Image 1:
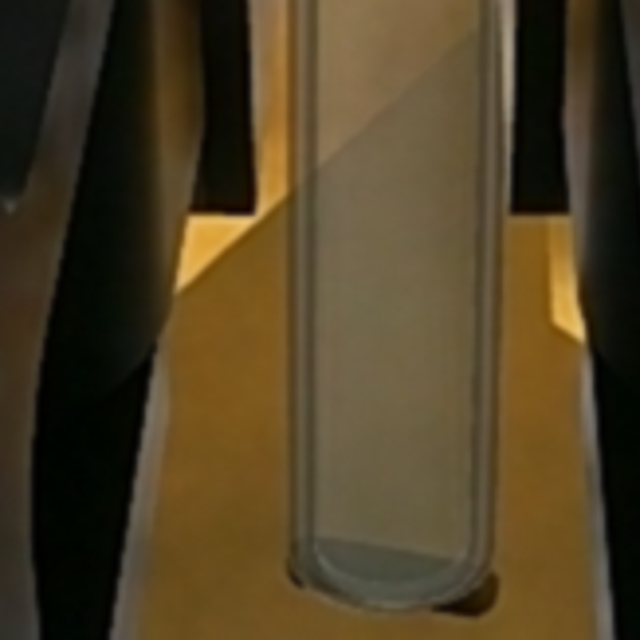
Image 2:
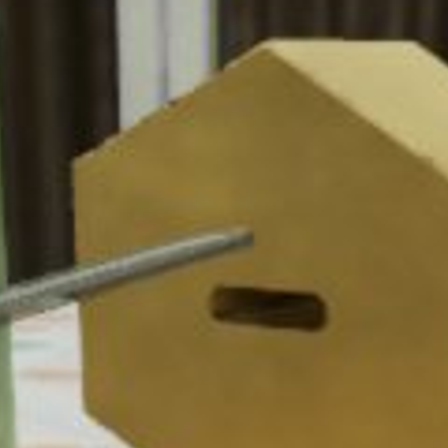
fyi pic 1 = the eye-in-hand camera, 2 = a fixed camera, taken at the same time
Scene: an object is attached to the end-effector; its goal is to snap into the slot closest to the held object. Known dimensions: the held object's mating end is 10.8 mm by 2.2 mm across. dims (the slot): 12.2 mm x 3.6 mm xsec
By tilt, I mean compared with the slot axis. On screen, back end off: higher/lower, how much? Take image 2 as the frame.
Lower, 4°
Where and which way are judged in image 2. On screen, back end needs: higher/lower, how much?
Higher, 4°
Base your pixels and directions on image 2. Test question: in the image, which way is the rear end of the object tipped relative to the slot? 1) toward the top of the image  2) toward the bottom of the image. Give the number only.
2
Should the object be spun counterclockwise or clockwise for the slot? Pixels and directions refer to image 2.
Clockwise
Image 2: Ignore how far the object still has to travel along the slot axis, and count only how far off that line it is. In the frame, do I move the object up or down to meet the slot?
down
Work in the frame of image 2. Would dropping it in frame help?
Yes
